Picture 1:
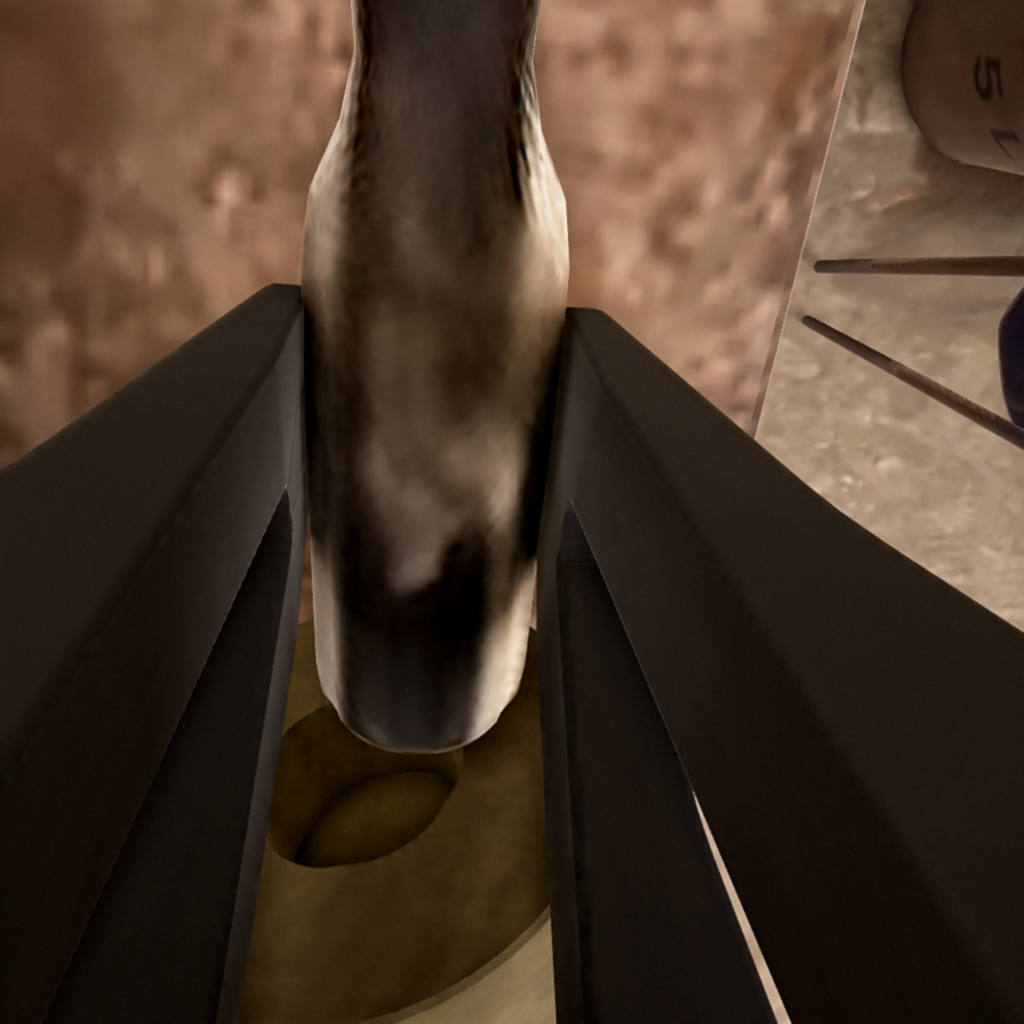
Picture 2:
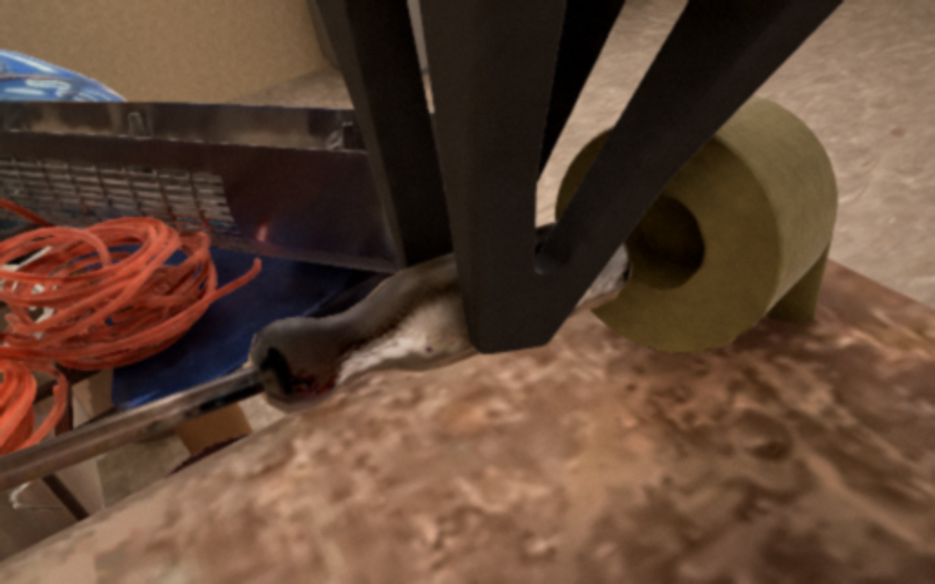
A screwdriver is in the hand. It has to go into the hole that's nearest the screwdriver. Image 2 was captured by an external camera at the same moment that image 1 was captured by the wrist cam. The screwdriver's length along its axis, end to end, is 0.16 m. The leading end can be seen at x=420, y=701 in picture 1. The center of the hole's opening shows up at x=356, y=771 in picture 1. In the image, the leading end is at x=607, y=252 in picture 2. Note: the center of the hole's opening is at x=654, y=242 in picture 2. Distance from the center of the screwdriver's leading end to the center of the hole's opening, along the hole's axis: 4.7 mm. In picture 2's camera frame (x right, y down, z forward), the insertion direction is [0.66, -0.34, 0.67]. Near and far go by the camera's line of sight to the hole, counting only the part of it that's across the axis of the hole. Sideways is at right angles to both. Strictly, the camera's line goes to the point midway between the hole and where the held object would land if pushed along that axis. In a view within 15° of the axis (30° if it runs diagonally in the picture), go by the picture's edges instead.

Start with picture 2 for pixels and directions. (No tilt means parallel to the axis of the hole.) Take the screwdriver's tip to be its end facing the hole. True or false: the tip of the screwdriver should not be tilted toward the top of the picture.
False
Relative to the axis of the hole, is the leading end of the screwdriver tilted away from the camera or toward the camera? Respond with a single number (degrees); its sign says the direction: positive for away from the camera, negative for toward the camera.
-11.6
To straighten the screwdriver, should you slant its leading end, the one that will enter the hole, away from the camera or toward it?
away
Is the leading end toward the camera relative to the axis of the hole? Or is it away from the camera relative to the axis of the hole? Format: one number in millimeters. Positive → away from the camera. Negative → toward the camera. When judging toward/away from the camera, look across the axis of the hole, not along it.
7.0
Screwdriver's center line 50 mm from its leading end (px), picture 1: x=434, y=124
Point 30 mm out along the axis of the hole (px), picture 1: x=248, y=516
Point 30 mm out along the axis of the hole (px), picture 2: x=566, y=297
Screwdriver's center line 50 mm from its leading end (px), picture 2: x=380, y=336
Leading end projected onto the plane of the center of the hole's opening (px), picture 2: x=619, y=245
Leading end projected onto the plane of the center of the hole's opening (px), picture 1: x=431, y=735
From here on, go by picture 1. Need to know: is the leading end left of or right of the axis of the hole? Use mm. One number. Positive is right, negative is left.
7.6
